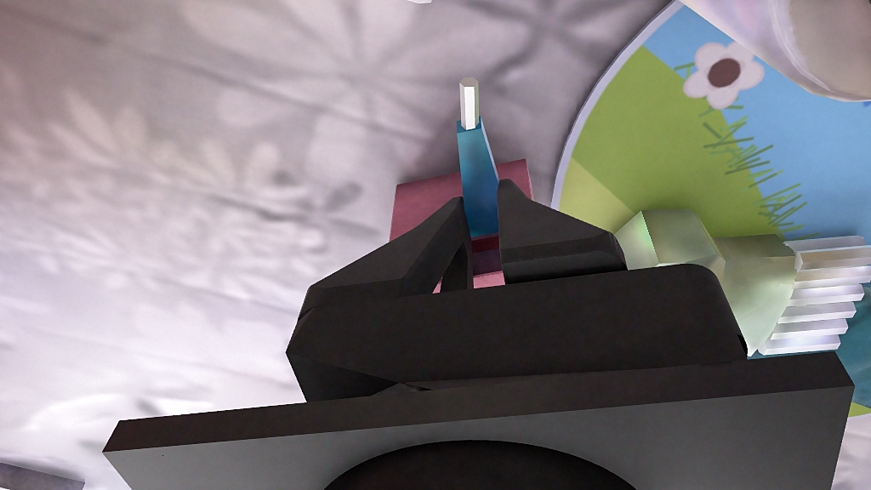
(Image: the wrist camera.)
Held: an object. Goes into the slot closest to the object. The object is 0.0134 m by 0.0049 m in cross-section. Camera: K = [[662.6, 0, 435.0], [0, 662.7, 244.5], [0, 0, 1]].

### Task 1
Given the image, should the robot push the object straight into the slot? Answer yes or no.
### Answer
No. Tilt the object's rear end 3° left and 10° farther from the camera, pivoting on its leading end. Move the object 3.8 mm closer to the camera. Then push it straight in.
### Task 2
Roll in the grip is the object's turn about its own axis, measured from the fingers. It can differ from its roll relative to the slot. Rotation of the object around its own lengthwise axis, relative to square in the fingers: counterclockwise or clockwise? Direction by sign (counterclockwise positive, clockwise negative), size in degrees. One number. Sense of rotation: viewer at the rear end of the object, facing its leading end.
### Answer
1
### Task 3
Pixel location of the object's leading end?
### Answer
x=489, y=229
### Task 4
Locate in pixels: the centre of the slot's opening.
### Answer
x=492, y=243
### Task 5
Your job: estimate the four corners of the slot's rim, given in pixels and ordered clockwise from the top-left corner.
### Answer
x=468, y=241, x=516, y=232, x=517, y=245, x=468, y=254
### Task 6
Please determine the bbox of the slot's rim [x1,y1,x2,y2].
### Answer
[468, 232, 517, 254]
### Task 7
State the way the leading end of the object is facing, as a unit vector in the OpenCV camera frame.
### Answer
[0.18, 0.65, 0.74]
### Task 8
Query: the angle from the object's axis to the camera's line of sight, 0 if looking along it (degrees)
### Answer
42
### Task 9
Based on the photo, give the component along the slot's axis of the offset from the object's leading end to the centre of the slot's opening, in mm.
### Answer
2.3
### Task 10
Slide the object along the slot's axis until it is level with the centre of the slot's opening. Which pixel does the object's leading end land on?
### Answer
x=490, y=235
